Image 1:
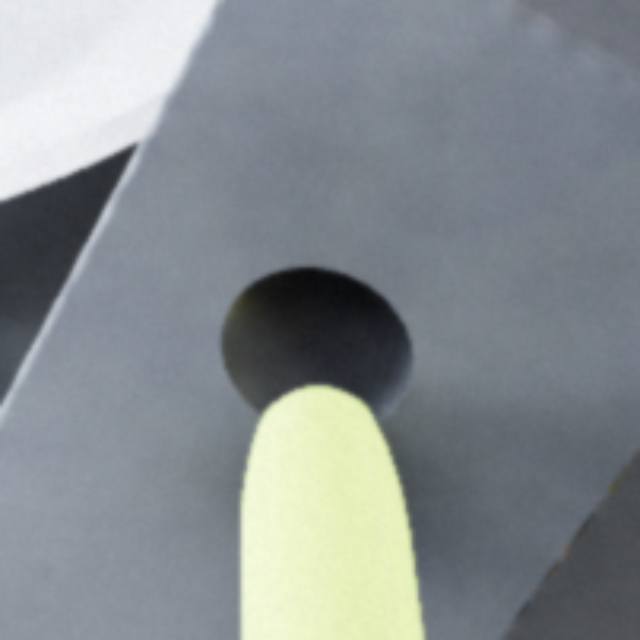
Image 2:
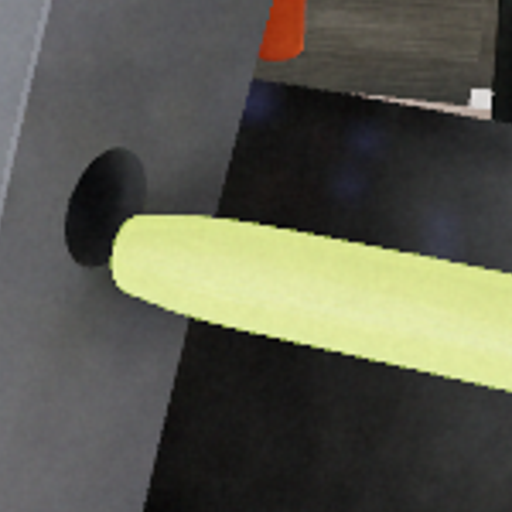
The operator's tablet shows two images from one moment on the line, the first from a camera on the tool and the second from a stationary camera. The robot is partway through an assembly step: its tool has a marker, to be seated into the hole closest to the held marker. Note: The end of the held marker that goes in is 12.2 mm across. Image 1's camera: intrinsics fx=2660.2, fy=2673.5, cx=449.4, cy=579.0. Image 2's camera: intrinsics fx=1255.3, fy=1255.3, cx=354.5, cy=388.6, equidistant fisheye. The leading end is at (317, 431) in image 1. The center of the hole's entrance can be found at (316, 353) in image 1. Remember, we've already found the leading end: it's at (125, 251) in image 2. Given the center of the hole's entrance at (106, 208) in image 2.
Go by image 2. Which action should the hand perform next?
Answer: Swing the marker's back end 8.7° toward the bottom of the picture and 9.1° nearer to the camera, pivoting on its leading end. Shift the marker 0.39 cm toward the top of the picture and 0.38 cm nearer to the camera. Then guide it straight in.
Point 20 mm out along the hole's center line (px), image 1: (265, 503)
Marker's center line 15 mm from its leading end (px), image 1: (325, 544)
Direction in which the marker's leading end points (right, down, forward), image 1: [-0.08, -0.58, 0.81]
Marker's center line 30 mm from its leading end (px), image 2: (368, 302)
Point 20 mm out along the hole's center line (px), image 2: (248, 261)
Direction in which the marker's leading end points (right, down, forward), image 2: [-0.95, -0.22, 0.22]
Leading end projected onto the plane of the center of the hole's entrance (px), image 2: (111, 246)
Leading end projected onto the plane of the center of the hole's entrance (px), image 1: (322, 416)
